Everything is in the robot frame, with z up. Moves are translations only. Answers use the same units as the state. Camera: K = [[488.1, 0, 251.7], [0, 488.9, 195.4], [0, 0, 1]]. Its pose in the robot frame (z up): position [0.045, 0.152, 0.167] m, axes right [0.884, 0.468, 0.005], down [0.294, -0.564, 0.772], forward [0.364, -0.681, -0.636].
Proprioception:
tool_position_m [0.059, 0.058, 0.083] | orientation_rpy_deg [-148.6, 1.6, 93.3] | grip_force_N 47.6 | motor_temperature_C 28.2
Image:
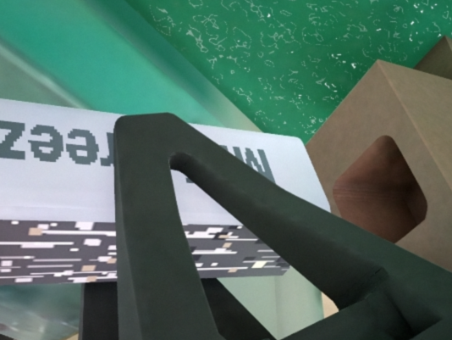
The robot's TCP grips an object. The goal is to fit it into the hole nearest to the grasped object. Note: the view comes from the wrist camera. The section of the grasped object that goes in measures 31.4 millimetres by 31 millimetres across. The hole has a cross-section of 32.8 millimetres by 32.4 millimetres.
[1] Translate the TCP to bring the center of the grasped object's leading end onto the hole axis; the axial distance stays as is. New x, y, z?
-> [0.058, 0.060, 0.080]
